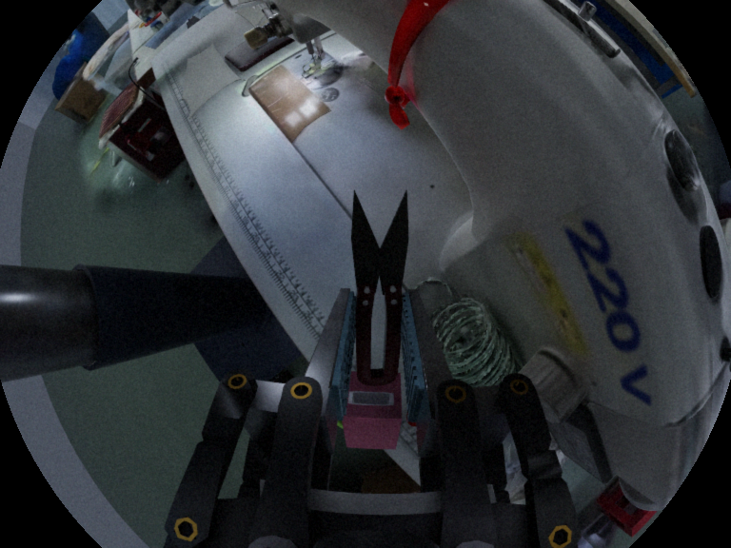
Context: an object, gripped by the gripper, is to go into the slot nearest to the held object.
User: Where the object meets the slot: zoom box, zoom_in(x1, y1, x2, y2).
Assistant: zoom_in(240, 230, 460, 450)
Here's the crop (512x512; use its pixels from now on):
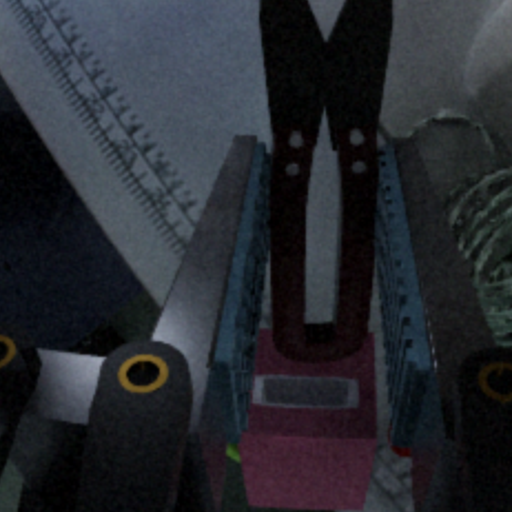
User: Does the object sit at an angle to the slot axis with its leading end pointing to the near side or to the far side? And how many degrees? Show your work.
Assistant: Leading end at (318, 352)
50 mm back along its center line: (322, 198)
If it were straight, that would be at (321, 209)
The difference has a component of 11.4 px to the far side
At about 2.93 px/mm, that's 11.4 / 2.93 = 3.9 mm
Its tail end leans asin(3.9 / 50) = 4° that way, so its leading end points to the near side
Answer: Near side, 4°
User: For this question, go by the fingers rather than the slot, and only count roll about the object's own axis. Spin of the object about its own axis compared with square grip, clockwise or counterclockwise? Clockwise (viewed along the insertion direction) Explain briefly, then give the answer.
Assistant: Across its leading end, its midline runs from (290, 354) to (346, 351)
Square in the fingers, that would run from (290, 352) to (346, 353)
So it's rolled about 6° counterclockwise
Answer: Counterclockwise
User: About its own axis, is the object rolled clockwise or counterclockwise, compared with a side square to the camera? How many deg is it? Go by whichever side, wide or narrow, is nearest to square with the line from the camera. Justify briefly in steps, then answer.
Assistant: Across its leading end, its midline runs from (290, 354) to (346, 351)
Square to the camera, that would run from (290, 351) to (346, 353)
So it's rolled about 6° counterclockwise
Answer: Counterclockwise, 6°
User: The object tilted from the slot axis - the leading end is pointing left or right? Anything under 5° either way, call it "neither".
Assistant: neither
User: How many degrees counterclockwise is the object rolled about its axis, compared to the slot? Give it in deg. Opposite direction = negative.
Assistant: 7
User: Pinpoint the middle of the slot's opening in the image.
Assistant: (305, 391)
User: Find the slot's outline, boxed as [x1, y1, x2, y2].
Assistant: [260, 377, 349, 406]
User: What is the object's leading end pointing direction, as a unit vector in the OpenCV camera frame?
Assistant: [0.00, 0.91, 0.42]
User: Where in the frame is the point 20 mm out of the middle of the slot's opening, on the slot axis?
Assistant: (305, 351)
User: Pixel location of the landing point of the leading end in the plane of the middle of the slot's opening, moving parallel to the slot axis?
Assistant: (317, 392)
